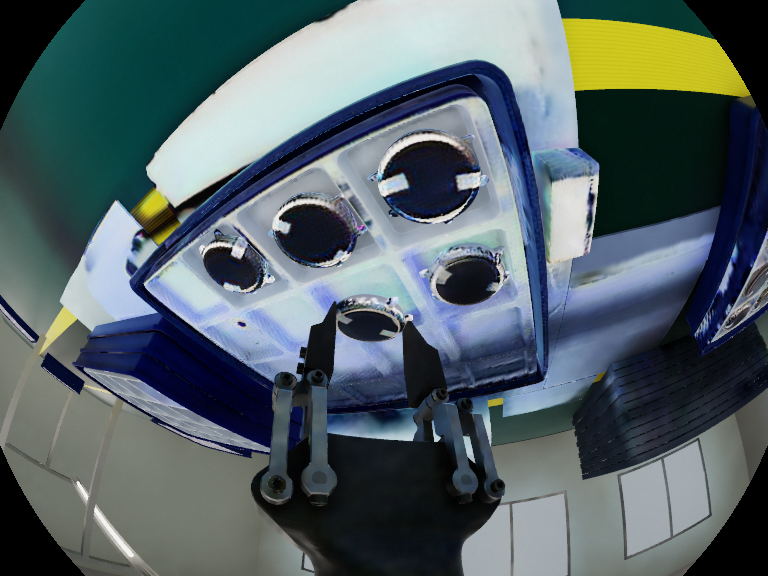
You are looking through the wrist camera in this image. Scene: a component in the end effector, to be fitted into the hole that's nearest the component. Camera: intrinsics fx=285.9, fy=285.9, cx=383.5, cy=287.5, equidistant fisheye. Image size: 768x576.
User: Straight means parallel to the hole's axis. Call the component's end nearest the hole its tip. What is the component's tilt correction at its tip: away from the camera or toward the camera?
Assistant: The tip needs 5° away from the camera.
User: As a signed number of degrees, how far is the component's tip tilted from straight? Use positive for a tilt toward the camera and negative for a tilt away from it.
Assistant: +5°
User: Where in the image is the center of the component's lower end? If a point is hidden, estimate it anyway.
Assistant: [369, 311]
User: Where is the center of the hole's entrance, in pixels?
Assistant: [368, 308]
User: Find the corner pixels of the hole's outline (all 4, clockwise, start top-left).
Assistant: [304, 290], [390, 262], [428, 324], [354, 341]
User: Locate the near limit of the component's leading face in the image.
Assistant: [371, 291]
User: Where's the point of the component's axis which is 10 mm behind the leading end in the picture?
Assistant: [368, 324]
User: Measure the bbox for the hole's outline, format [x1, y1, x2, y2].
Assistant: [304, 262, 428, 341]
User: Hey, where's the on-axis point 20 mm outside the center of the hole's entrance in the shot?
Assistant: [366, 334]
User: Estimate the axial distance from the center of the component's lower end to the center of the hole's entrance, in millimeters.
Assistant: 2.2 mm
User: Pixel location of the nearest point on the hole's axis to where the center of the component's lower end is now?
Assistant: [368, 311]
